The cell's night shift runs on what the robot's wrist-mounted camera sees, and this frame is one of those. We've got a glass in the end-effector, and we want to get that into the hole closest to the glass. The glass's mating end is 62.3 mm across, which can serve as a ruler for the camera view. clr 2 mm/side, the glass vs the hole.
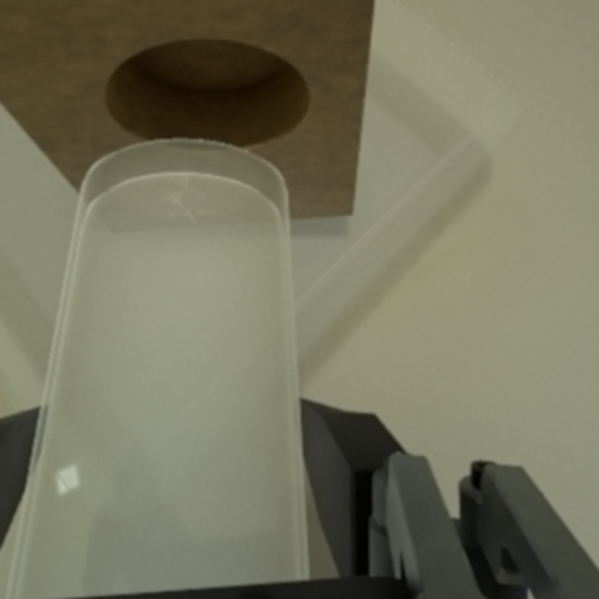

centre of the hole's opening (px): (209, 105)
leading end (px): (187, 185)
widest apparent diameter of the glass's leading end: 193 px
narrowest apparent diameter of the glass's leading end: 87 px
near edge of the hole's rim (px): (213, 38)
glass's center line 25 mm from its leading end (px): (183, 264)
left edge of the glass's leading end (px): (89, 182)
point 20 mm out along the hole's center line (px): (208, 159)
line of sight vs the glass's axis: 63.5°

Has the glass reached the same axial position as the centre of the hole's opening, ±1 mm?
no
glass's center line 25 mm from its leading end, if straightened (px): (184, 264)

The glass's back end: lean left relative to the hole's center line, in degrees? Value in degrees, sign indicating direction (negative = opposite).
0.7

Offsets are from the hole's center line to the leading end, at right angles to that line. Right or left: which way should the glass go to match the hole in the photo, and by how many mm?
Right, 6 mm

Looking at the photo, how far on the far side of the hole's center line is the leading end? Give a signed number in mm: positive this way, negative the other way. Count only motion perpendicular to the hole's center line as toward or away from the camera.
8

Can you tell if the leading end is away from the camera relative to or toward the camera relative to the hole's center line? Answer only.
away
